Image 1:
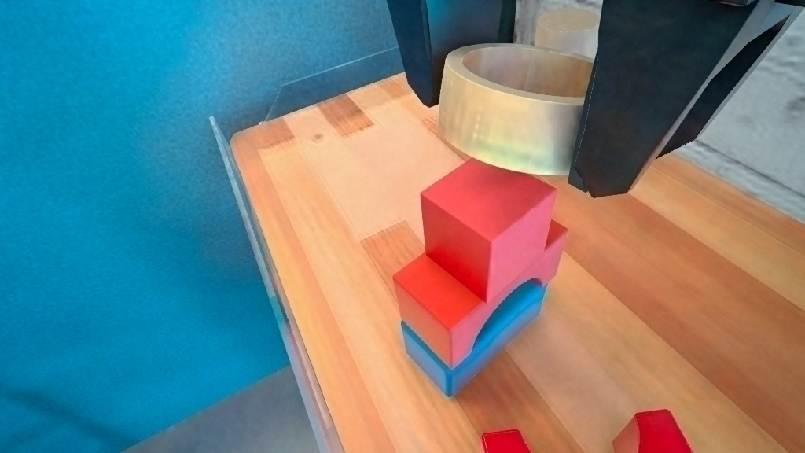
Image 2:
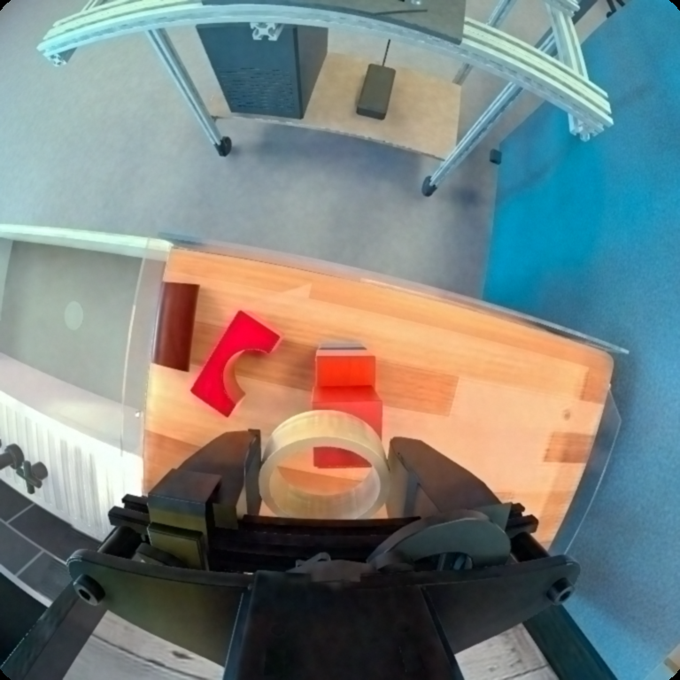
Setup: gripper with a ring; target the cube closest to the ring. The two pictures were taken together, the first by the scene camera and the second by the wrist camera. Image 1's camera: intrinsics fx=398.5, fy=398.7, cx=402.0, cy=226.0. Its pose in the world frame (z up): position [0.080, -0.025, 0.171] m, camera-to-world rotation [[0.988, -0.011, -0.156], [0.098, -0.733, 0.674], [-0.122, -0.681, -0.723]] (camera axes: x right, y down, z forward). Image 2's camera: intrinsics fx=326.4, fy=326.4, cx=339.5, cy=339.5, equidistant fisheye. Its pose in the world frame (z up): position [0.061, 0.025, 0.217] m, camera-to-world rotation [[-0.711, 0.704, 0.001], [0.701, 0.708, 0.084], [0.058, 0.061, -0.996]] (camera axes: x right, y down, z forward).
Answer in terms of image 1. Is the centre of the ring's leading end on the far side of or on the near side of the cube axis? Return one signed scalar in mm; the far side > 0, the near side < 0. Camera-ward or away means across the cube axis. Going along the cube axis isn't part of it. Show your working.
Image 1: leading end at x=521, y=131, cube at x=487, y=189
Image 2: leading end at x=324, y=460, cube at x=347, y=435
Let g be the gap along the axis, d the offset away from image 1's camera, and s the offset to the right in image 1
s ≈ 7.8 mm
In image 1 it looks 14.1 mm out along the axis: 0.74 g + 0.67 d - 0.03 s = 14.1
In image 2 it looks 6.7 mm out along the axis: 0.36 g + 0.84 d + 0.4 s = 6.7
Solving: g = 25.3 mm, d = -6.6 mm
Final answer: -6.6
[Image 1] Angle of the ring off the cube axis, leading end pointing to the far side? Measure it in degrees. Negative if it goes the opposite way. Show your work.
Leading end at x=521, y=131
10 mm back along its center line: x=532, y=90
If it were straight, that would be at x=525, y=93
The difference has a component of 4.1 px to the far side
At about 2.28 px/mm, that's 4.1 / 2.28 = 1.8 mm
Its rear end leans asin(1.8 / 10) = 10° that way, so its leading end points to the near side
Final answer: -10
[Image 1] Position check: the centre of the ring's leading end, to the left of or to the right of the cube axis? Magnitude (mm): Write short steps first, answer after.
Leading end at x=521, y=131, cube at x=487, y=189
Gap along the axis ≈ 24.8 mm
Pushed straight on, it lands at x=513, y=205
Its miss has a component of 27.4 px right
Scale that way ≈ 3.51 px/mm
Offset = 27.4 / 3.51 = 7.8 mm
Final answer: 7.8 mm right
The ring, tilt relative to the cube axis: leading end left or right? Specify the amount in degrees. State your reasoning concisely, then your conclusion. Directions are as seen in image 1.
Leading end at x=521, y=131
10 mm back along its center line: x=532, y=90
If it were straight, that would be at x=525, y=93
The difference has a component of 7.2 px right
At about 4.67 px/mm, that's 7.2 / 4.67 = 1.5 mm
Its rear end leans asin(1.5 / 10) = 9° that way, so its leading end points left
Final answer: 9° left
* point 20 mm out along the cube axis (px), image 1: x=489, y=133
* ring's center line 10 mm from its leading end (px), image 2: x=324, y=479
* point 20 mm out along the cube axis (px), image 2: x=352, y=454
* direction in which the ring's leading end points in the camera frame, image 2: [-0.05, -0.30, 0.95]
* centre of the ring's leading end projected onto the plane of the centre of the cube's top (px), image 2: x=323, y=435
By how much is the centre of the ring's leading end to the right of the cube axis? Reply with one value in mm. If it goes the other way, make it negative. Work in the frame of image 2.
-9.9
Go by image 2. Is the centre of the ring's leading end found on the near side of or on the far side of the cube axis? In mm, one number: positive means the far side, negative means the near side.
-1.2
